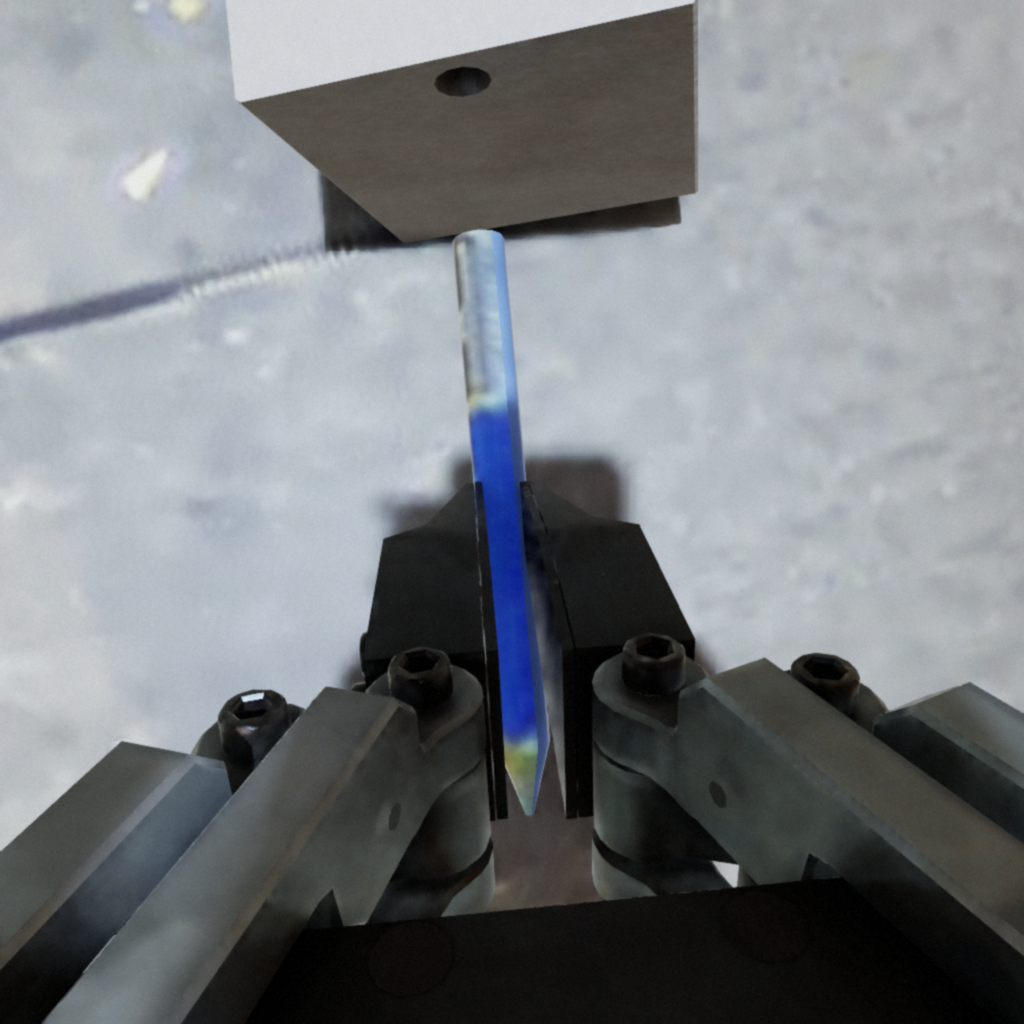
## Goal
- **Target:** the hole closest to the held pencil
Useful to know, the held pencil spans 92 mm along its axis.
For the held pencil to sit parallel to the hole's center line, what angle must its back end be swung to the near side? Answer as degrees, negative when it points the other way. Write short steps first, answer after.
If it were straight, the held pencil would be seen about 72° from end-on
It's seen about 68° from end-on
Its back end leans 72 - 68 = 4° to the near side, so its leading end points to the far side
Final answer: -4
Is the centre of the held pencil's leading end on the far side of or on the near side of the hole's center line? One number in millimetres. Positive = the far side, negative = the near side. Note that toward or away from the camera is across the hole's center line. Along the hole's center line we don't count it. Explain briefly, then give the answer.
Leading end at [478, 240], hole at [462, 82]
Gap along the axis ≈ 24.8 mm
Pushed straight in, it lands at [463, 87]
Its miss has a component of 5.6 px to the far side
Scale that way ≈ 3.15 px/mm
Offset = 5.6 / 3.15 = 1.8 mm
Final answer: 1.8
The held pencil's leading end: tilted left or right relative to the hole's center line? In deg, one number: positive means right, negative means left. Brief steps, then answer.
Leading end at [478, 240]
50 mm back along its center line: [505, 546]
If it were straight, that would be at [507, 546]
The difference has a component of 1.9 px left
At about 6.24 px/mm, that's 1.9 / 6.24 = 0.3 mm
Its back end leans asin(0.3 / 50) = 0° that way
Final answer: 0
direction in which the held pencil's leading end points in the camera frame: [-0.09, -0.99, 0.07]
